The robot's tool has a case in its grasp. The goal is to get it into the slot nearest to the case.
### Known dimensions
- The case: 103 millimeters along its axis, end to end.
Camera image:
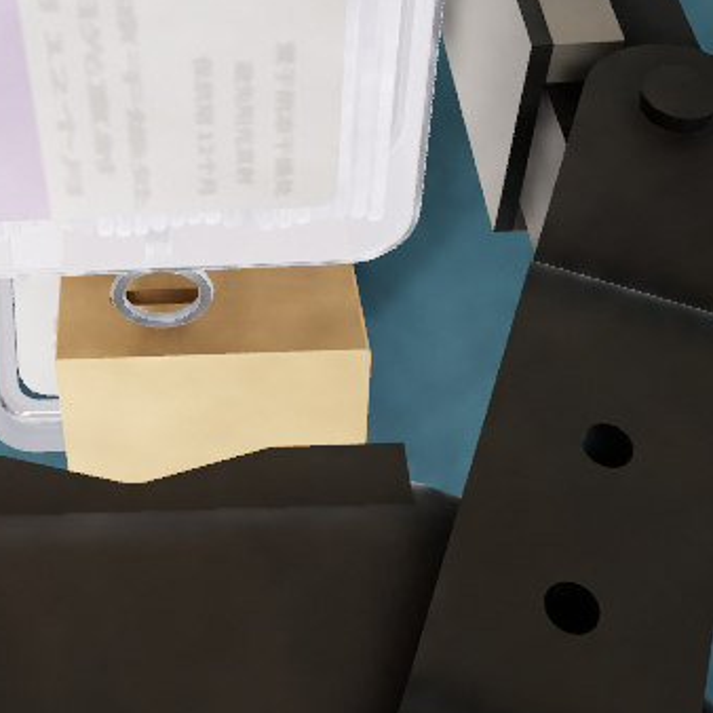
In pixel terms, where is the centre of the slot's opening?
(161, 296)
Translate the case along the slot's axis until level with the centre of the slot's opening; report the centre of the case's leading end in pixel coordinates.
(165, 331)
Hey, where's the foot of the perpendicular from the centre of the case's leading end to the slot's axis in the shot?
(160, 290)
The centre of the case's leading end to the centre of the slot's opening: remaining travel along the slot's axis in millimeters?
1.2 mm
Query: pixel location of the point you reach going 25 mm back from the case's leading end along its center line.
(153, 188)
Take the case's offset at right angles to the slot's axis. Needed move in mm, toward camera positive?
-6.2 mm
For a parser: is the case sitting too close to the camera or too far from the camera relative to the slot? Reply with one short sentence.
It is too close to the camera.
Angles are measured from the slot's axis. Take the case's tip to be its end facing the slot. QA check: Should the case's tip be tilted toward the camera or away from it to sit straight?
The tip should be tilted 6° toward the camera.
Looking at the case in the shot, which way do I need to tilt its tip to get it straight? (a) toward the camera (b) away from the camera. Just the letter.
a
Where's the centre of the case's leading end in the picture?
(164, 324)
